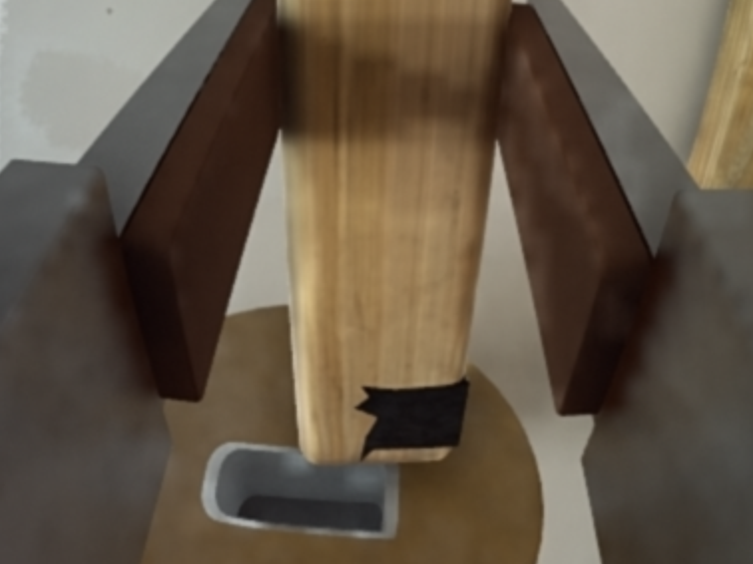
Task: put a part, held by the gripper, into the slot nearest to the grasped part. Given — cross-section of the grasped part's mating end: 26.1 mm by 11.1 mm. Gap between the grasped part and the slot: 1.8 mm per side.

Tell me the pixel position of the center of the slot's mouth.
[300, 488]
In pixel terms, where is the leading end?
[376, 443]
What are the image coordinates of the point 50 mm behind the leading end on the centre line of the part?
[385, 204]
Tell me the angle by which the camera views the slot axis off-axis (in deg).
23 degrees
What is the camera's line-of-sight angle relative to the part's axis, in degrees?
37 degrees
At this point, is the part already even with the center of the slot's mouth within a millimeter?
No
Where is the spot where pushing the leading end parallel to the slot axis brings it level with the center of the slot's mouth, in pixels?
[375, 460]
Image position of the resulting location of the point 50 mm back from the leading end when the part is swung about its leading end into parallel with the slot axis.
[384, 254]
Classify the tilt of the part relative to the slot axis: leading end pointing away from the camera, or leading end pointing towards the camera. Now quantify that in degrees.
Towards, 11 degrees
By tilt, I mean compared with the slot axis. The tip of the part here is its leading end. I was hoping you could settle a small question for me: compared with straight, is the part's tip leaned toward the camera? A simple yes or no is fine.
Yes
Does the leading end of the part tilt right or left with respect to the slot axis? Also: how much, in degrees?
Left, 1 degree
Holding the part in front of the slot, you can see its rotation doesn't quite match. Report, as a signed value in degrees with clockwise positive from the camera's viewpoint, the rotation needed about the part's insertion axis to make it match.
+7 degrees
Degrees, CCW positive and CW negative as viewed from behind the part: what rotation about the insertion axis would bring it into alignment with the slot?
-7°
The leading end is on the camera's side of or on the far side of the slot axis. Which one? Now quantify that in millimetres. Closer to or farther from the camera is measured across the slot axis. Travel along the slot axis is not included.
Far side, 5.0 mm
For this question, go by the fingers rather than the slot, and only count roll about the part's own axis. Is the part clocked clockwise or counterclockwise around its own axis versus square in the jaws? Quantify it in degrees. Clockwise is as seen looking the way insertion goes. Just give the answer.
Counterclockwise, 6 degrees
